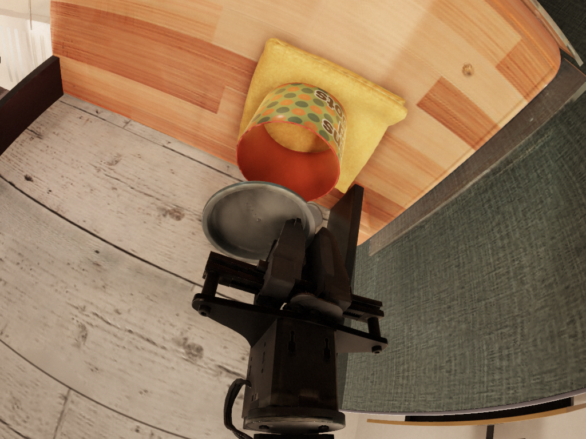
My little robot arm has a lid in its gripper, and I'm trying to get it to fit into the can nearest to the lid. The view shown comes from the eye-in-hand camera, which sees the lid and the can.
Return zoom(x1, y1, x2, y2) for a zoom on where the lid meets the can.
zoom(150, 120, 350, 320)
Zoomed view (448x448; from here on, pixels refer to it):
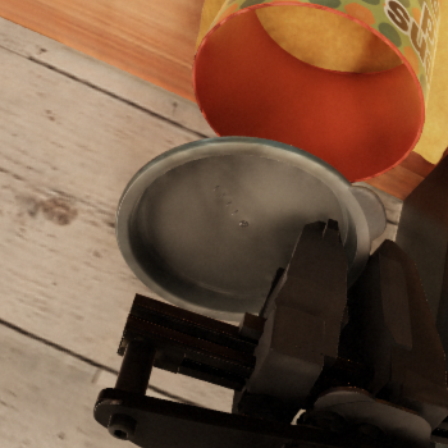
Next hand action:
Tilt the lid's back end 11° left and 12° away from the camera, pivoting on its leading end. Move the lid 4.0 mm right and 21.6 mm toward the camera. Then slide it straight in.
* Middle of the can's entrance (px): (304, 103)
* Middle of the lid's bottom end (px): (243, 226)
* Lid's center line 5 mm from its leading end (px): (242, 240)
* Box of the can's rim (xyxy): [195, 5, 420, 181]
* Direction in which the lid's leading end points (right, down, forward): [-0.02, -0.70, 0.72]
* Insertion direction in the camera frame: [0.22, -0.77, 0.60]
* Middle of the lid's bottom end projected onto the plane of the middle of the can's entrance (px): (272, 149)
